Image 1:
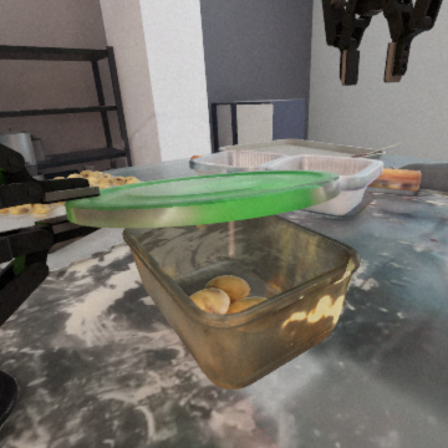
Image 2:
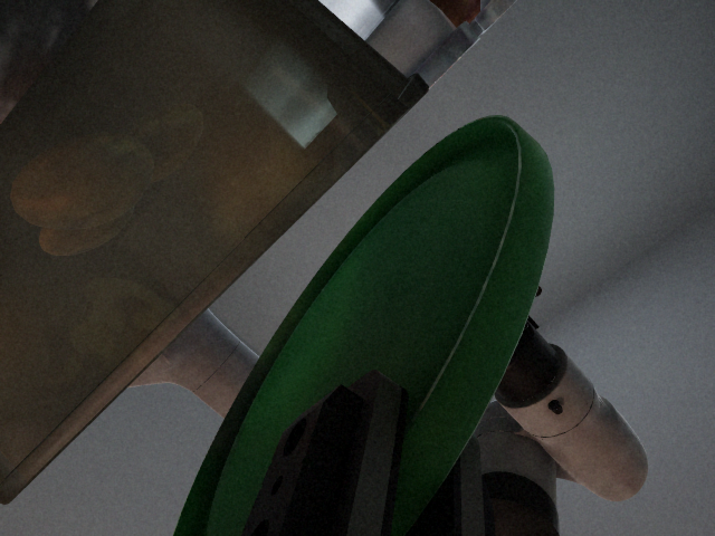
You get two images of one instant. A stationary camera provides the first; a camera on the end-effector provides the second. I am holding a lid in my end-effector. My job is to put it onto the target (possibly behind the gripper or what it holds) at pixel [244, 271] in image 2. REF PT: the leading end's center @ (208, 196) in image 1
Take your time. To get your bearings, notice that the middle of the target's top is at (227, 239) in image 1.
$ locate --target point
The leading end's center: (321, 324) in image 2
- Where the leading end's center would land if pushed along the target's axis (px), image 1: (211, 238)
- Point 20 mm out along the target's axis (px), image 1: (226, 216)
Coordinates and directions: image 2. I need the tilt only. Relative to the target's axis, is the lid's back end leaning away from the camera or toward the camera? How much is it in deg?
Toward, 0.3 degrees
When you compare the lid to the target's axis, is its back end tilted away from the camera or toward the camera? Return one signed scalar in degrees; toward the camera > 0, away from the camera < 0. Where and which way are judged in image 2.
0.3
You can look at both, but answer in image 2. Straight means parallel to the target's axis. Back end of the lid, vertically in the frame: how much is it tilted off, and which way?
9.5°, up
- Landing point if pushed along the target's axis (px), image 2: (255, 261)
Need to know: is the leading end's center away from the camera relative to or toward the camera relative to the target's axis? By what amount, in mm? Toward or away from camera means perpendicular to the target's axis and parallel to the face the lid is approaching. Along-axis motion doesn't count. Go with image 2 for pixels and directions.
Toward, 12.4 mm
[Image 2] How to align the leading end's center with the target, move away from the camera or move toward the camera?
Away
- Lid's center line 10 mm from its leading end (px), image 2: (341, 337)
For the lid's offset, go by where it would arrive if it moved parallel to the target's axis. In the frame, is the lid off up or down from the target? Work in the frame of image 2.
up
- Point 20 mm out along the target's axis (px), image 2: (280, 304)
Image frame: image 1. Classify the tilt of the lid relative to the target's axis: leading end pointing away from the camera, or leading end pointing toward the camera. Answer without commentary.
Toward
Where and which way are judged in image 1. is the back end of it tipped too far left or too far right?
left
